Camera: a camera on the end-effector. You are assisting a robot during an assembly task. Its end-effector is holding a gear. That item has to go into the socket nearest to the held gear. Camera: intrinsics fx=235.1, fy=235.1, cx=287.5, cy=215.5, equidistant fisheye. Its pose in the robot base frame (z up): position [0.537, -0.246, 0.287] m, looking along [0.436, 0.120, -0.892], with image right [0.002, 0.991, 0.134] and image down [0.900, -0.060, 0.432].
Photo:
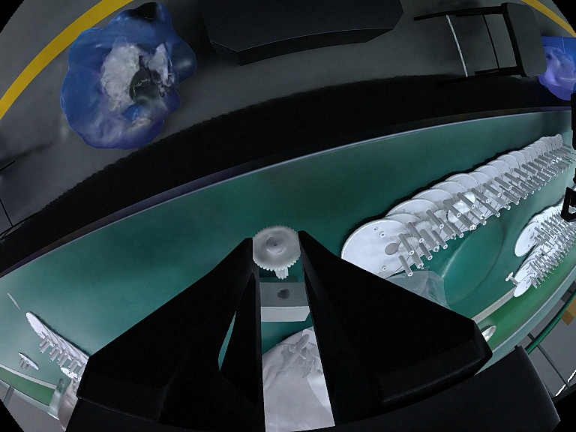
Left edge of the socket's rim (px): [277, 292]
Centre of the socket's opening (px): [283, 293]
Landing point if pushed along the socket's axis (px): [278, 300]
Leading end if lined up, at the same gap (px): [288, 266]
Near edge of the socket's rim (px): [282, 299]
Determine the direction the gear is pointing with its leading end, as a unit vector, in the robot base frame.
[0.91, 0.13, -0.40]
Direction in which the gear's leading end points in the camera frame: [0.08, 0.63, 0.77]
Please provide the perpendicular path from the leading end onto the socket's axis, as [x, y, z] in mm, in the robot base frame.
[-1.4, 3.7, -4.0]
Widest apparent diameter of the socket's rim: 13 px
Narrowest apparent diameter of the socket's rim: 12 px
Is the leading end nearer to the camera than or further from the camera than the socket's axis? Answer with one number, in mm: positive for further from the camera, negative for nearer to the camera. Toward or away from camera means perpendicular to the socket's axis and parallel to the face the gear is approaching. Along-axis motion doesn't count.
-5.1
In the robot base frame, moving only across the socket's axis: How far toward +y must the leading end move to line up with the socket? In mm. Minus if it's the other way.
3.7
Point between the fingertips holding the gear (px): [276, 246]
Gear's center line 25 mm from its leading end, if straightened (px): [286, 243]
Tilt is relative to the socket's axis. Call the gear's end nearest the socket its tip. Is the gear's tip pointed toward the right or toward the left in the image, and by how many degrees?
Toward the right, 9.3°
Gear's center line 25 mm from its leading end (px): [276, 247]
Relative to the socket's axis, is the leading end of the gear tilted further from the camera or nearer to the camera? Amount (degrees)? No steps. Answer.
Further, 4.9°
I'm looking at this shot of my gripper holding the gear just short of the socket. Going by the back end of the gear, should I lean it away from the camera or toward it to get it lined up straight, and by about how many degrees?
Away from the camera, 4.9°
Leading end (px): [282, 273]
